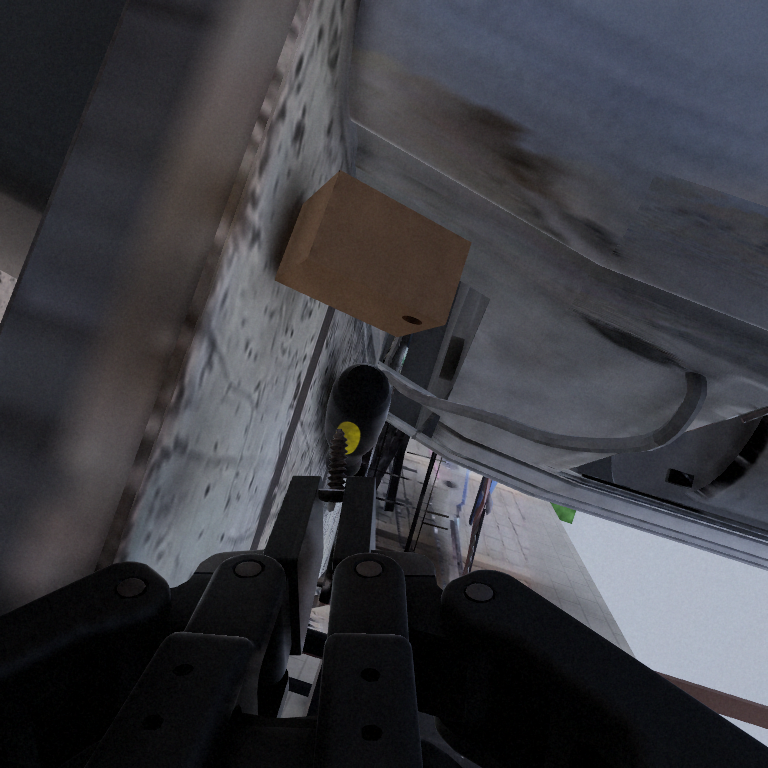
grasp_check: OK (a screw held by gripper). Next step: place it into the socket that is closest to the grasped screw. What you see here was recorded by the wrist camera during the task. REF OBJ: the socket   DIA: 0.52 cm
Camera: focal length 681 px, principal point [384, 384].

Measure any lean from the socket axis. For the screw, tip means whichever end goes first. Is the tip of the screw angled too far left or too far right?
Too far left
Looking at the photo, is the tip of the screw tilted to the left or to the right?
To the left.
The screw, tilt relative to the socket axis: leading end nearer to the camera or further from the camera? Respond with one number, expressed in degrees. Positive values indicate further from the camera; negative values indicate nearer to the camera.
-1
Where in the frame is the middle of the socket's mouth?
[412, 320]
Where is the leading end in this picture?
[339, 428]
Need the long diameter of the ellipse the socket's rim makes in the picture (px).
21
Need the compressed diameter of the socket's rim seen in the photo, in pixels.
6
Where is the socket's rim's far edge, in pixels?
[410, 323]
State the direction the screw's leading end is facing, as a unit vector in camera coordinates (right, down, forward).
[0.05, -0.98, 0.18]
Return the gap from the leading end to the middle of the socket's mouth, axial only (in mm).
31
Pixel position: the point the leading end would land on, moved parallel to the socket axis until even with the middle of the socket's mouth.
[381, 306]
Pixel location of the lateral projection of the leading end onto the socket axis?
[372, 441]
